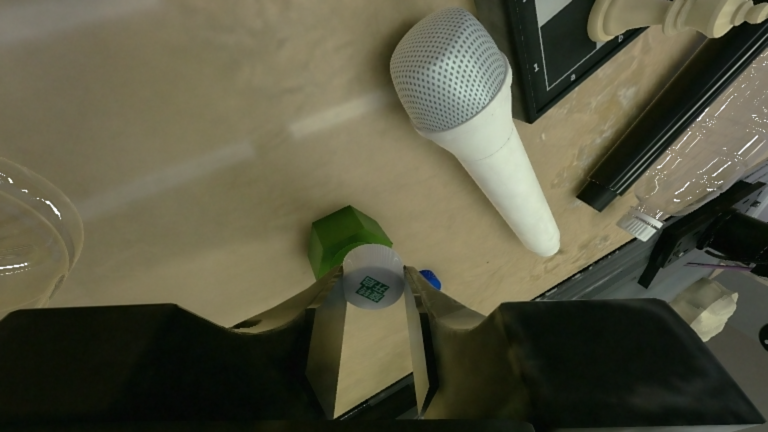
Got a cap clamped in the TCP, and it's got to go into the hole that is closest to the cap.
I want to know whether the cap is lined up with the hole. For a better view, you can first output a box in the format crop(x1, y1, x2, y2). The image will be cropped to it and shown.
crop(280, 150, 440, 310)
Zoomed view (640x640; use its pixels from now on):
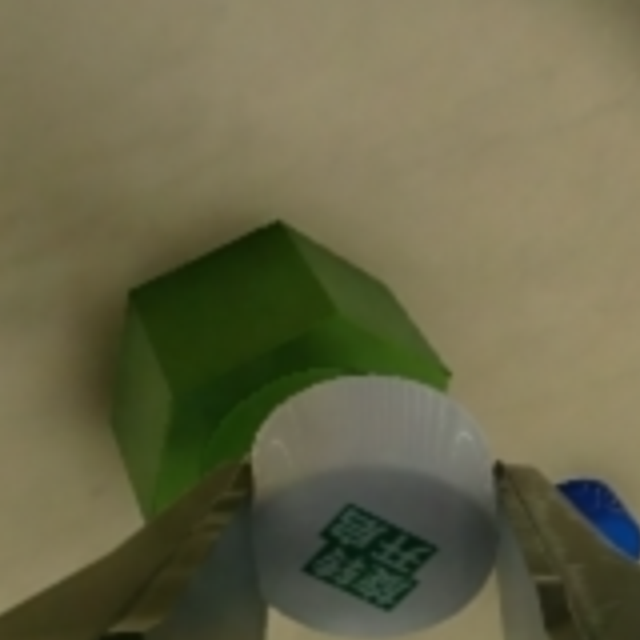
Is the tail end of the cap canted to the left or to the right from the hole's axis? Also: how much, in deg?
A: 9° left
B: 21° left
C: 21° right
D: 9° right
B
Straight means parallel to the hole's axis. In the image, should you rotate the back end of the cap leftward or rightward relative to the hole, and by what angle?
Rightward, 21°
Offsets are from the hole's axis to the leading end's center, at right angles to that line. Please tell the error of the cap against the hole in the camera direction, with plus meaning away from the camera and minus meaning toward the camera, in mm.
-14 mm
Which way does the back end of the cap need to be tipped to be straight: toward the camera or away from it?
The back end needs to be tipped away from the camera.
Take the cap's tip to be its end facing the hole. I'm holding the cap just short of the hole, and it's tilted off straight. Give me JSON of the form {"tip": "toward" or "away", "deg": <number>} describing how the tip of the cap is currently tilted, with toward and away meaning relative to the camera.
{"tip": "away", "deg": 9}
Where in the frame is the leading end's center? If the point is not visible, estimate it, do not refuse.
(370, 467)
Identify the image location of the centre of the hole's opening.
(305, 454)
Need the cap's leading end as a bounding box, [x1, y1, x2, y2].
[250, 373, 490, 551]
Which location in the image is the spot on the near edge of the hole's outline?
(265, 385)
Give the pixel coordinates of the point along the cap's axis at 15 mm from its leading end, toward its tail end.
(369, 557)
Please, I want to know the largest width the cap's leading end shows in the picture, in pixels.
240 px
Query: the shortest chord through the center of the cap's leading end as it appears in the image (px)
177 px
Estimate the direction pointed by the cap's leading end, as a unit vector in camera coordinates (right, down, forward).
[-0.02, -0.55, 0.84]
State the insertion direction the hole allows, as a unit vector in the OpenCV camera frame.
[-0.41, -0.52, 0.75]
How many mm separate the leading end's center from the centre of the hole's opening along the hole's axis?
21 mm
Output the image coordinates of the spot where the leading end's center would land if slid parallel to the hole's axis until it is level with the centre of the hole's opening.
(313, 368)
